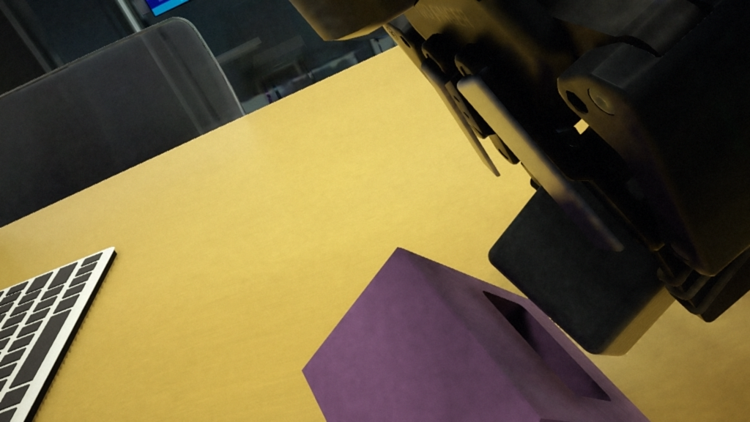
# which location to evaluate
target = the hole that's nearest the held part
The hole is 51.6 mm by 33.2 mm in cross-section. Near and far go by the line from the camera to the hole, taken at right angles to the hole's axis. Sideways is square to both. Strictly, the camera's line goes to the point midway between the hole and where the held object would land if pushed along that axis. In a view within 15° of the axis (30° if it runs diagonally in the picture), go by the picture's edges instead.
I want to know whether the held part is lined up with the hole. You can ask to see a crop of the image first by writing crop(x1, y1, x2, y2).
crop(340, 102, 660, 422)
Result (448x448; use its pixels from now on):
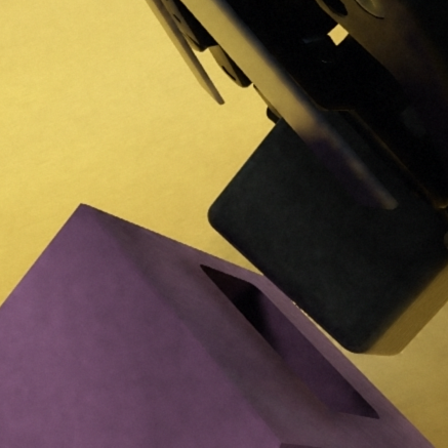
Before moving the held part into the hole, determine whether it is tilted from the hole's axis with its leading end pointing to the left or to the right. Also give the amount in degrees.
1° right
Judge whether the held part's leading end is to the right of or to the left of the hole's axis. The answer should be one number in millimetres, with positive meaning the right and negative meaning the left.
-6.9
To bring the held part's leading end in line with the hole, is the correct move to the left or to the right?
right
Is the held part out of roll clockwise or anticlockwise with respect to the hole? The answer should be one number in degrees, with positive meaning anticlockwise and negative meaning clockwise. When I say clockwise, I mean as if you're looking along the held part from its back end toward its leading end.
8
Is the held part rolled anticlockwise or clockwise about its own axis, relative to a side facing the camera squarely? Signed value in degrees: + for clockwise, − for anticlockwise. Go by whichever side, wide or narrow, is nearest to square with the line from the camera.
19
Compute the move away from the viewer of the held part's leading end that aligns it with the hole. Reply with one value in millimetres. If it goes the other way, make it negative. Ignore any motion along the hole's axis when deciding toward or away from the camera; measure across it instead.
12.9
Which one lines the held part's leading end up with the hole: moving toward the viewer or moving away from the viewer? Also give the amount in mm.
12.9 mm away
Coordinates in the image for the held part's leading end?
(292, 288)
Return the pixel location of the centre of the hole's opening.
(286, 338)
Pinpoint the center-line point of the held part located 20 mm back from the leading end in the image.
(345, 226)
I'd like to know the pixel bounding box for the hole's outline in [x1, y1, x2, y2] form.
[194, 261, 385, 420]
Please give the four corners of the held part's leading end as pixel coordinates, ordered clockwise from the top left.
(199, 218), (249, 235), (388, 361), (348, 358)
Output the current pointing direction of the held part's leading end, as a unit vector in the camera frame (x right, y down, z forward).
[-0.57, 0.79, 0.23]
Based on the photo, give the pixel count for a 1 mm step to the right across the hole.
4.1
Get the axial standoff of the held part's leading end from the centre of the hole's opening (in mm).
13.3
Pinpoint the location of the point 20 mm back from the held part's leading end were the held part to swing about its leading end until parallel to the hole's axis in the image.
(346, 227)
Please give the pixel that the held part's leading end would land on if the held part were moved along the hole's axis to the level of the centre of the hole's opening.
(257, 327)
